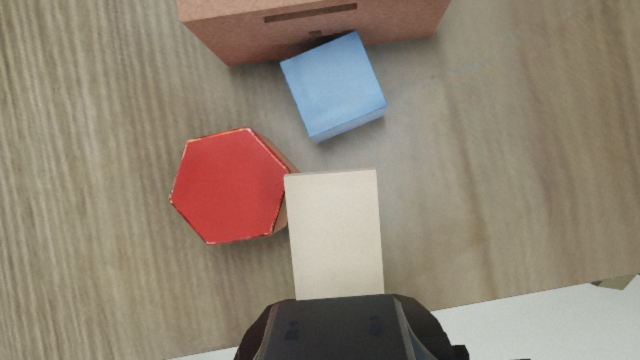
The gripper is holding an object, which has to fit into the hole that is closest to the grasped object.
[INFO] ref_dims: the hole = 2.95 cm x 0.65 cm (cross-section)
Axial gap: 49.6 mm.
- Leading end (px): [329, 171]
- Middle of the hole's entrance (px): [309, 13]
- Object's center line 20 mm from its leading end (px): [335, 231]
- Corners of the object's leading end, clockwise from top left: [284, 173], [375, 166], [376, 169], [283, 177]
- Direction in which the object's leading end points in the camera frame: [-0.09, -0.95, -0.29]
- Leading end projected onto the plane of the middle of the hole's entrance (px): [308, 13]
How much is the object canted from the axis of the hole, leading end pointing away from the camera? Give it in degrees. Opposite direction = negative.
-18
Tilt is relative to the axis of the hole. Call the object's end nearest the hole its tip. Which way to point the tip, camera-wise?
Away from the camera.
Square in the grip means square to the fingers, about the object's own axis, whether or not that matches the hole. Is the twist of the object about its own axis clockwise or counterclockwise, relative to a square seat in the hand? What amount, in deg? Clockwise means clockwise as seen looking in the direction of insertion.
0°
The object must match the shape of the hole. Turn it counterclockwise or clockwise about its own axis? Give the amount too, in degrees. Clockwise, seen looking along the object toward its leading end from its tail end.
0°
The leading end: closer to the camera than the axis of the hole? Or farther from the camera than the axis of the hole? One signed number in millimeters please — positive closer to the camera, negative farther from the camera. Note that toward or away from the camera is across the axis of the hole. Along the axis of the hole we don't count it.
-0.3
